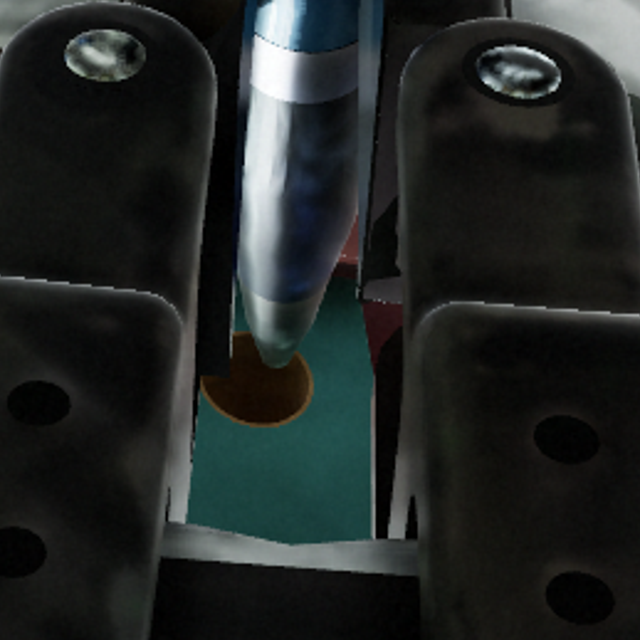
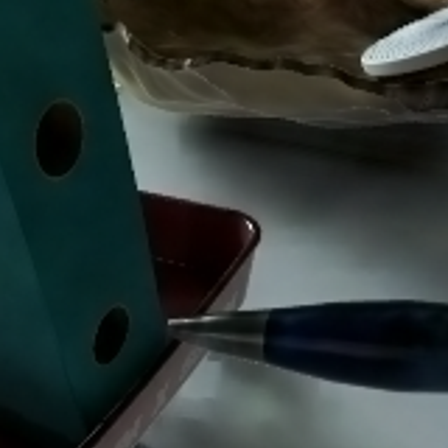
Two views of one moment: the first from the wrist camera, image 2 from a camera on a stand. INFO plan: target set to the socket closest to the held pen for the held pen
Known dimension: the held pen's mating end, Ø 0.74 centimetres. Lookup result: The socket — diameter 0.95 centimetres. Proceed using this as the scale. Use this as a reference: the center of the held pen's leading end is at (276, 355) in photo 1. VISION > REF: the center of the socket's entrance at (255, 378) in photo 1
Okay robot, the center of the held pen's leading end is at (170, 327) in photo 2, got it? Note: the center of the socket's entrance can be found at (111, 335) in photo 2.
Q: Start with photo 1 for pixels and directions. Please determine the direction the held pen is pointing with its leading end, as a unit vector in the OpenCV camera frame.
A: [0.01, 0.56, 0.83]

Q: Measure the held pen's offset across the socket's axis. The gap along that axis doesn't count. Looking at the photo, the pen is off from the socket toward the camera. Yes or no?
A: Yes

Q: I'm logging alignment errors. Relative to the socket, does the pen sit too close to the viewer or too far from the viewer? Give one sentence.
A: It sits too close to the viewer.

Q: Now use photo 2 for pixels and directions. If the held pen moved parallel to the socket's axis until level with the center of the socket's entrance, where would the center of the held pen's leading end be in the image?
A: (108, 307)

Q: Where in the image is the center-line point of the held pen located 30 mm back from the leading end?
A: (381, 344)

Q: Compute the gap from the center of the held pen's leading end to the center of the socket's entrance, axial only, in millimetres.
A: 10.7 mm

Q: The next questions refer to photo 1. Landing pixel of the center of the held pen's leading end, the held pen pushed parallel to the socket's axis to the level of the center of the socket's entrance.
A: (252, 428)

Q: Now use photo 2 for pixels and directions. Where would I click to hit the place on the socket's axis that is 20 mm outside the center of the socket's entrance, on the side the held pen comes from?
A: (227, 375)

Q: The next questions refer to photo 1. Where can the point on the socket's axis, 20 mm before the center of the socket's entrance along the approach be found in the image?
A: (301, 236)

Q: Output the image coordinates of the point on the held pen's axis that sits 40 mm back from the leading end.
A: (301, 80)

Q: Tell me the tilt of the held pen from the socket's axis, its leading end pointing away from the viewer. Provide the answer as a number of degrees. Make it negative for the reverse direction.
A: 9

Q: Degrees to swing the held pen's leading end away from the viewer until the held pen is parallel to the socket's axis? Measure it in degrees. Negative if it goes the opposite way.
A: -9
